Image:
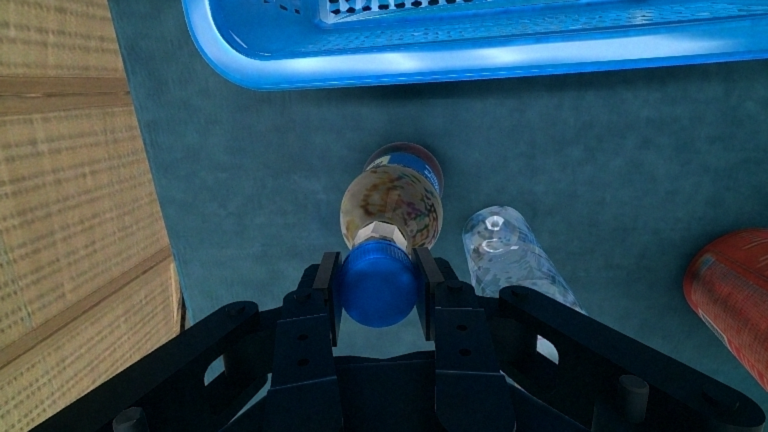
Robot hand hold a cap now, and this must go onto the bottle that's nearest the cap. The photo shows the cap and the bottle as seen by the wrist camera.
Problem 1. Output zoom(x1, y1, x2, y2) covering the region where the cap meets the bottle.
zoom(300, 200, 430, 330)
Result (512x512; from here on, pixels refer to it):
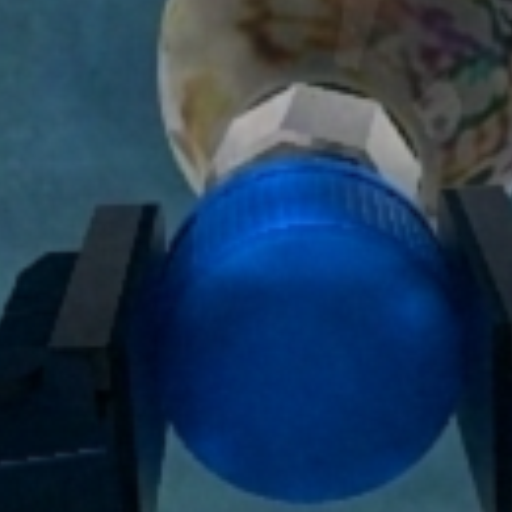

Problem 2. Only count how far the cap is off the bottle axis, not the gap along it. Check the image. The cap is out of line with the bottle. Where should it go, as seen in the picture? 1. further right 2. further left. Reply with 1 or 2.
2

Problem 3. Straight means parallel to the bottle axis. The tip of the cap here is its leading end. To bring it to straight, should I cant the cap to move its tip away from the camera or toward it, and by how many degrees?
Tip toward the camera, 8°

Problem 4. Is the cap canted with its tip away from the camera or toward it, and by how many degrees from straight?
Tip away from the camera, 8°

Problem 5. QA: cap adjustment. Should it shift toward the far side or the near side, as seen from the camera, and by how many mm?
Near side, 1.1 mm
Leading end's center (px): (304, 294)
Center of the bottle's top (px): (300, 231)
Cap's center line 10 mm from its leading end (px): (308, 334)
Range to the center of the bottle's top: 16.5 cm

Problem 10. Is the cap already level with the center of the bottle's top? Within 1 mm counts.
No
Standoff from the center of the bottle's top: 11.2 mm
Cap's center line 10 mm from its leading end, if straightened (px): (290, 342)
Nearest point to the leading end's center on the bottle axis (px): (284, 278)
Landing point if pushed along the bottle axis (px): (319, 247)
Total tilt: 12°
